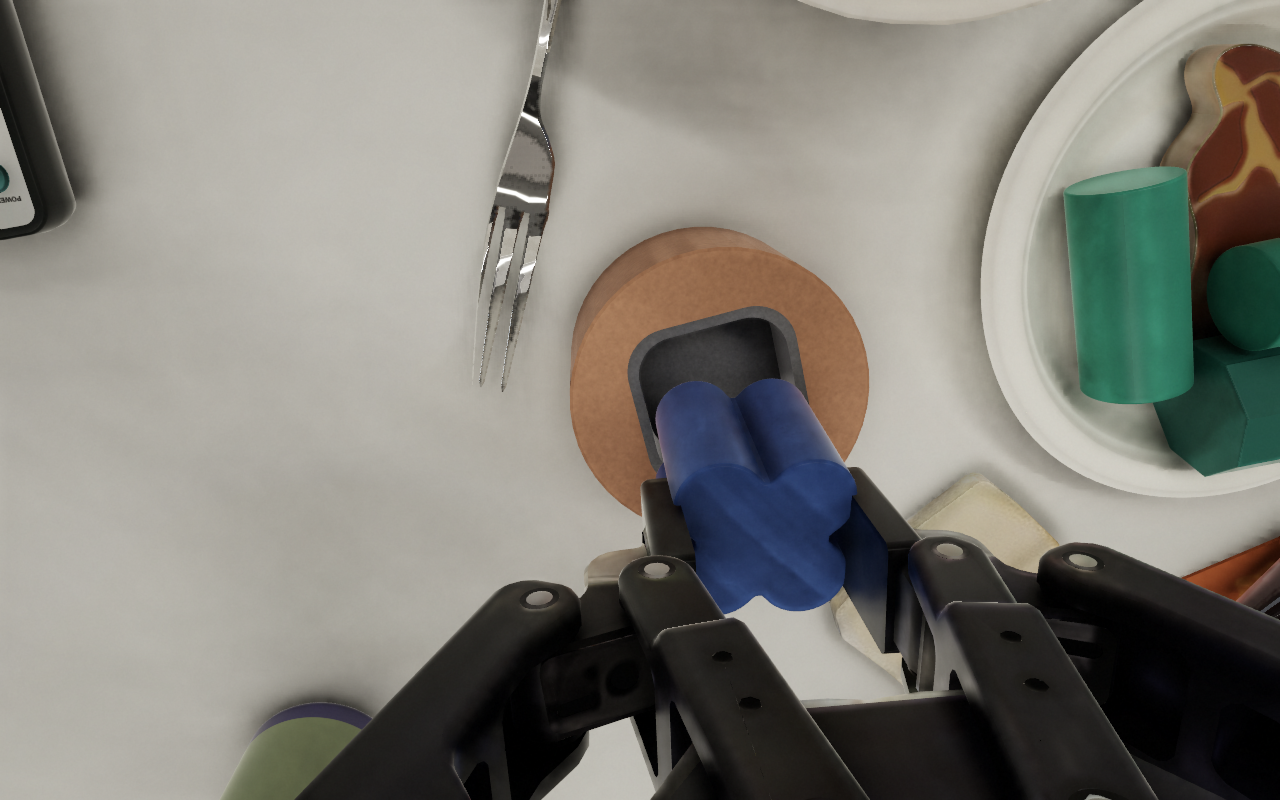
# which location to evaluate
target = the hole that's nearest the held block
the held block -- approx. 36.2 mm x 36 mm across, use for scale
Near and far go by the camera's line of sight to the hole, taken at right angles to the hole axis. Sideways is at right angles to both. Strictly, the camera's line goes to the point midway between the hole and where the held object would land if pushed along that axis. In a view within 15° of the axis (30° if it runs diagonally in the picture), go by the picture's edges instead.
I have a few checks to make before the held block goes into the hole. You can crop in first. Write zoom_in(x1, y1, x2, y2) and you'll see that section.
zoom_in(500, 200, 870, 570)
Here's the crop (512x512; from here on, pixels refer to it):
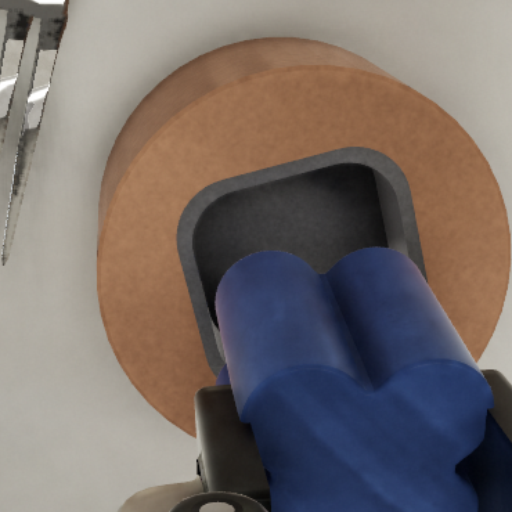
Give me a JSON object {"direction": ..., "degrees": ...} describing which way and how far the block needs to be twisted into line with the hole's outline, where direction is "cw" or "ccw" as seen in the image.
{"direction": "ccw", "degrees": 14}
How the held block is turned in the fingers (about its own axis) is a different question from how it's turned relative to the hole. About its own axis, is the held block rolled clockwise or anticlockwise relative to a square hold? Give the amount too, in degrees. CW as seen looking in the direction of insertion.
2 deg clockwise
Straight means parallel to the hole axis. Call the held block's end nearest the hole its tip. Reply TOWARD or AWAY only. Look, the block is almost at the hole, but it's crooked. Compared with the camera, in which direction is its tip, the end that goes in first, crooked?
TOWARD
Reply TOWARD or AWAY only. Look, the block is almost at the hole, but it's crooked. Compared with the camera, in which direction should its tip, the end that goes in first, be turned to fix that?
AWAY
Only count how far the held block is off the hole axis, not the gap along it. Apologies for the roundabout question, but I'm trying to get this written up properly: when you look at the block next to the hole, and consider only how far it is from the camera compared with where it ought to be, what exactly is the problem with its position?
It's too far from the camera
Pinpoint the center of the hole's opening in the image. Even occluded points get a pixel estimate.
(306, 276)
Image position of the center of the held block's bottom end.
(317, 342)
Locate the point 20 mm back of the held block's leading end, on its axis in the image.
(339, 402)
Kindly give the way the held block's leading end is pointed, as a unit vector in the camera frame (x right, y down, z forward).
[-0.08, -0.43, 0.90]
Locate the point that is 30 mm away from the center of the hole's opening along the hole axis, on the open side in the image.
(339, 338)
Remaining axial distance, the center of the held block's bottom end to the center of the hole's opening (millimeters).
11 mm
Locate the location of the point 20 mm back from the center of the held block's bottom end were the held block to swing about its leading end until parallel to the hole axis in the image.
(339, 390)
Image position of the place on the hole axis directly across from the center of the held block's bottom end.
(317, 296)
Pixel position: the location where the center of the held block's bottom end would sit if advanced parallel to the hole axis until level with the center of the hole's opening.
(306, 320)
